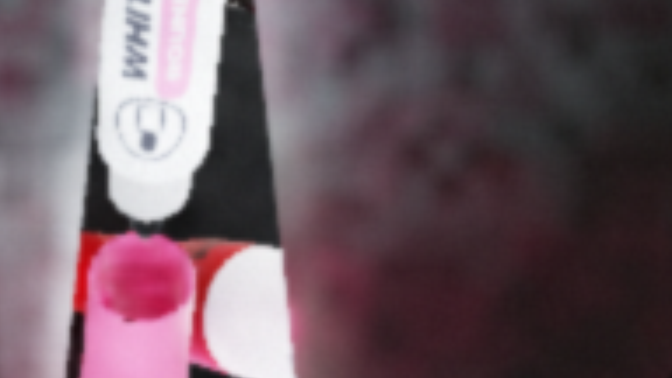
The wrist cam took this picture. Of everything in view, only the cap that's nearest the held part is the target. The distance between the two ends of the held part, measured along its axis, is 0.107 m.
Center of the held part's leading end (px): (145, 235)
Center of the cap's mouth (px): (142, 276)
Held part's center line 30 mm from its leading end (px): (161, 28)
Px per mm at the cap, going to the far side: 8.9
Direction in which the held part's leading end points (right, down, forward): [-0.08, 0.73, 0.68]
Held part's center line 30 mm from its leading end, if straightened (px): (161, 29)
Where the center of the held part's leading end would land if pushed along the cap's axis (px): (141, 275)
